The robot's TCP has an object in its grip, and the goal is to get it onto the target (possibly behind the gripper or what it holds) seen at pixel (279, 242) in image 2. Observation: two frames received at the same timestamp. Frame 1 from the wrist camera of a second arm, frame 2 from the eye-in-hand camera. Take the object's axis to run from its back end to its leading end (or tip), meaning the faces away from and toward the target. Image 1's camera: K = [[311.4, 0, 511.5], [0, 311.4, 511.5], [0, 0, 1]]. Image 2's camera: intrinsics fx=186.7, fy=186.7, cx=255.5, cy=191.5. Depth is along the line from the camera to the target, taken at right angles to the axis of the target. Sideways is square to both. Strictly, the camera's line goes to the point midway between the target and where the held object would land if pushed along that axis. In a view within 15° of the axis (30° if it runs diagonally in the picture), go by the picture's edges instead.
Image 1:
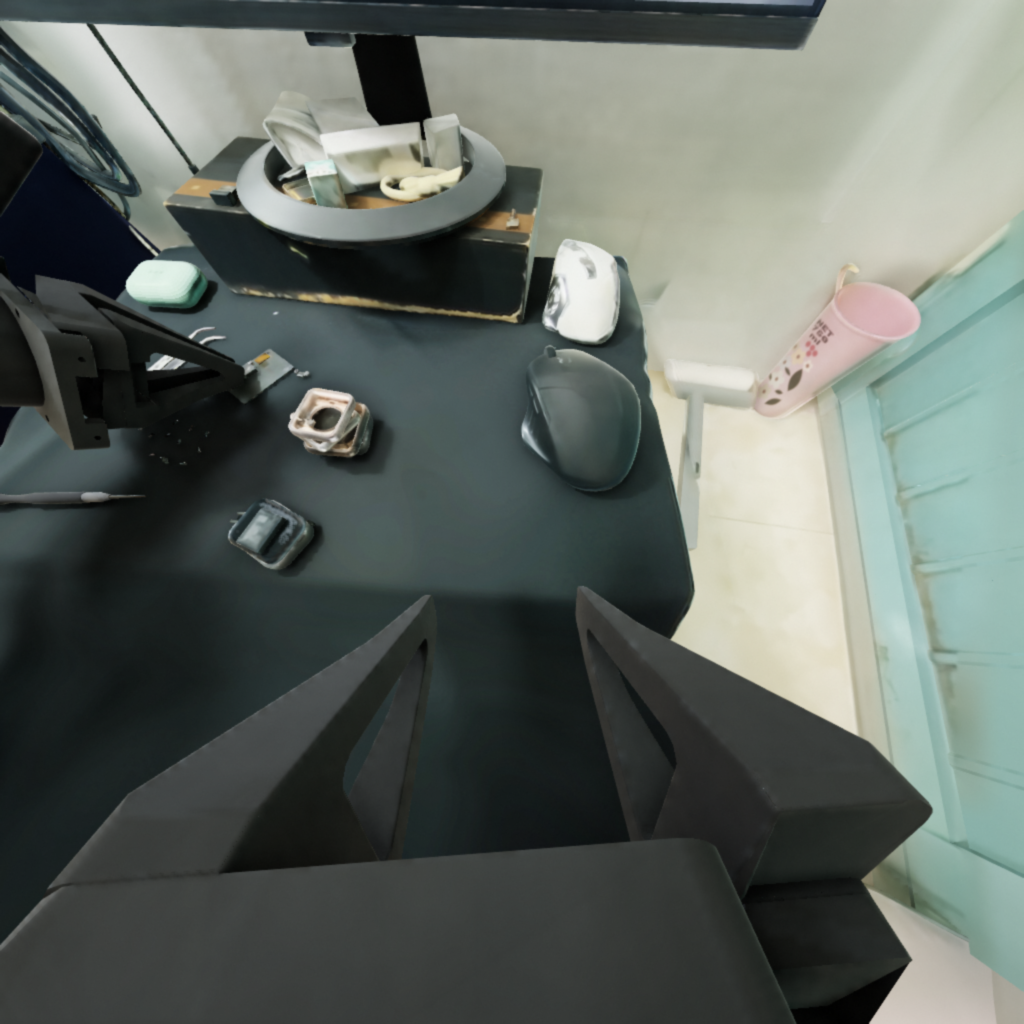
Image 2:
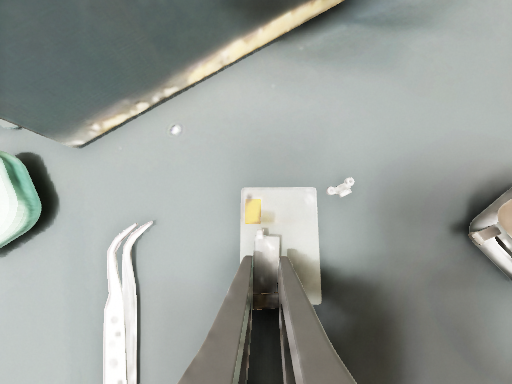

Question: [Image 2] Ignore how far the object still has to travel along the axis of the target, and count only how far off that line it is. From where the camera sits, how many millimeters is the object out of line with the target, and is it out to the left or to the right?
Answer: 6.0 mm, to the left
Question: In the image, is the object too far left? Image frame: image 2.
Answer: Yes
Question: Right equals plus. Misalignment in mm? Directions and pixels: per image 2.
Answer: -6.0 mm
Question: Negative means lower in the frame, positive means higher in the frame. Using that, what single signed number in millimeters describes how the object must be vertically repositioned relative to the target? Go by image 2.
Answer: +10.9 mm
